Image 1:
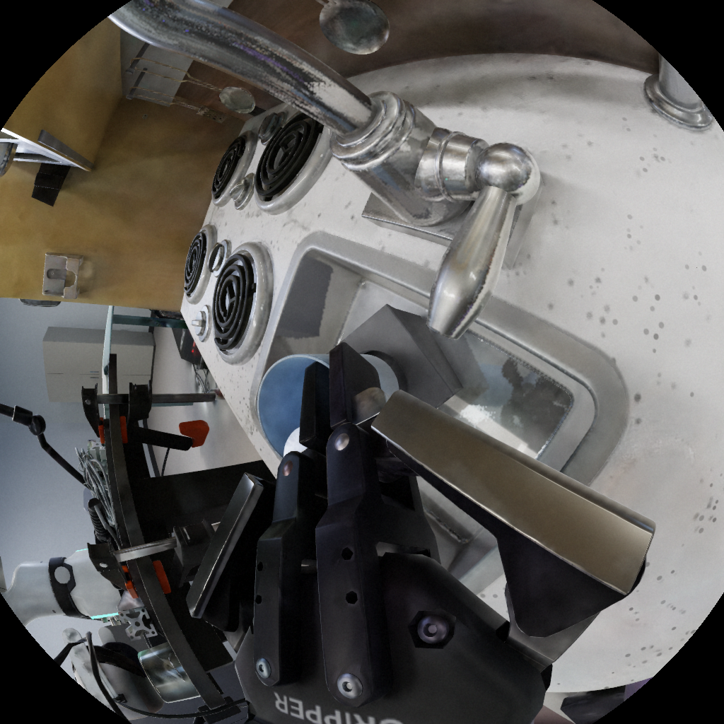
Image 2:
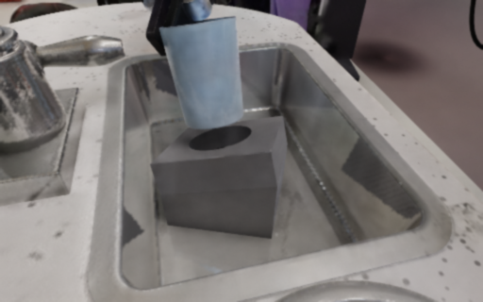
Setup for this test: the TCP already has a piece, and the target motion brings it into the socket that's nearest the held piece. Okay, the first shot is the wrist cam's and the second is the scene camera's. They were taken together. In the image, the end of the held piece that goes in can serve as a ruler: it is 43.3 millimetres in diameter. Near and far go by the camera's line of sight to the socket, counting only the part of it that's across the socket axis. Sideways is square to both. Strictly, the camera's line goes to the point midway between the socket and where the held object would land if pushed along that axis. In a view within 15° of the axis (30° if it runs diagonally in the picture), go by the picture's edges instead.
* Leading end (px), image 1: [365, 389]
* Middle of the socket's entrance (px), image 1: [371, 387]
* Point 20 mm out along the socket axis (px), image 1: [360, 391]
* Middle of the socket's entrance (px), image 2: [220, 137]
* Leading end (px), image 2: [214, 119]
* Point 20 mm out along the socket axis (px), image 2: [213, 110]
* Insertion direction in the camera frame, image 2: [0.20, 0.91, 0.37]
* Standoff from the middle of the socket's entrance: 13.9 mm
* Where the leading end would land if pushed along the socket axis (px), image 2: [219, 137]
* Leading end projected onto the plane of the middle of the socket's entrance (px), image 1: [372, 386]
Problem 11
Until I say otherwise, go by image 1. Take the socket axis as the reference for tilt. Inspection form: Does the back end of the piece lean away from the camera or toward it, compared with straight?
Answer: The back end leans 4° away from the camera.
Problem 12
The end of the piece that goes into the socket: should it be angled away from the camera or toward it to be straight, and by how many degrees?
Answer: Away from the camera, 4°
